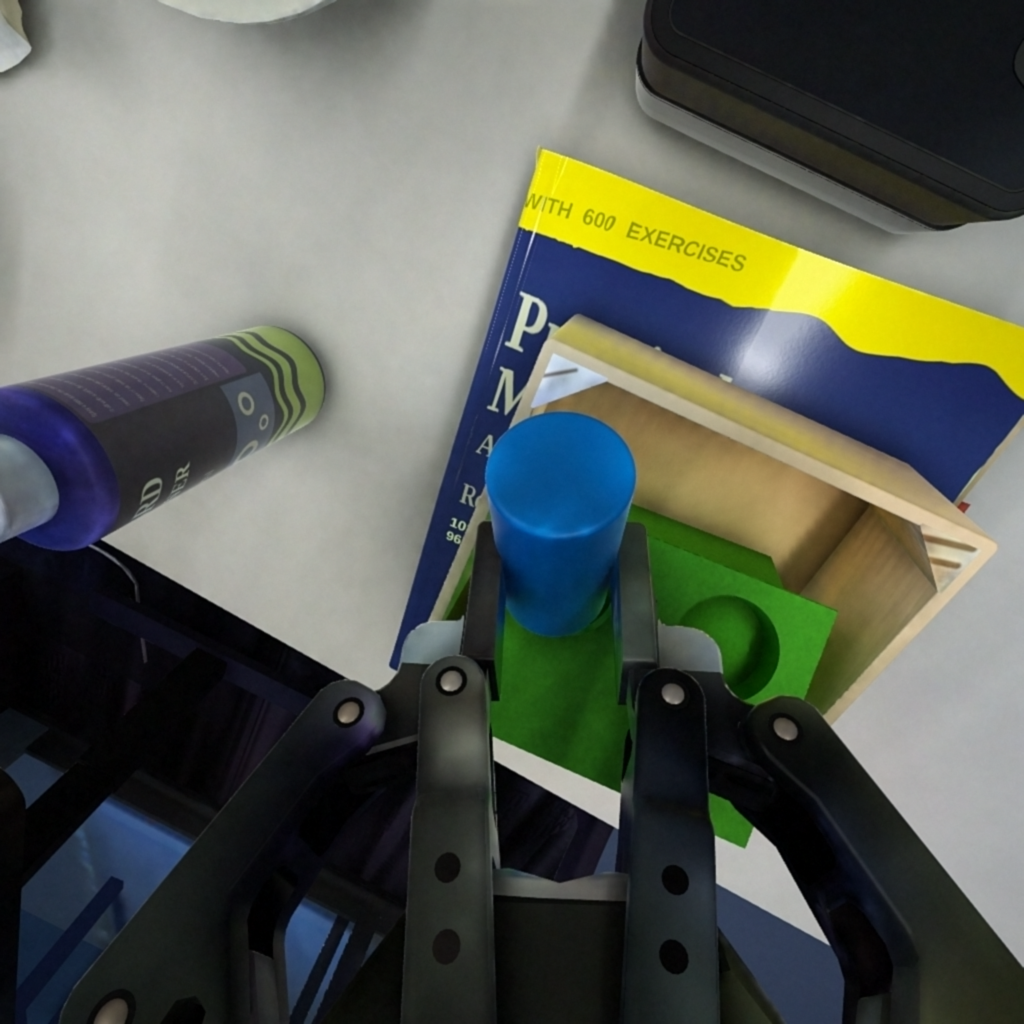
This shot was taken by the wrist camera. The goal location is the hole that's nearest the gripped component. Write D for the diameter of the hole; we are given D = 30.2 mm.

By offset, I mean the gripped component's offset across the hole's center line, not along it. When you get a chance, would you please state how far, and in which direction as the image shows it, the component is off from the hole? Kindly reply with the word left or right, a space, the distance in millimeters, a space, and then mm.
left 4.1 mm
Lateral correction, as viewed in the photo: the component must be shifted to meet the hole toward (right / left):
Right
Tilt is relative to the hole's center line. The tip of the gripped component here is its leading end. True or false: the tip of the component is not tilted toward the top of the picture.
True
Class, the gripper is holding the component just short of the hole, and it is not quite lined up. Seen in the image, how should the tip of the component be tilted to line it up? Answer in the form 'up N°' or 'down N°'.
up 26°
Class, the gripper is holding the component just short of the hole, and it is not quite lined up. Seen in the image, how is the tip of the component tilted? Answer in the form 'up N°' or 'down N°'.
down 26°
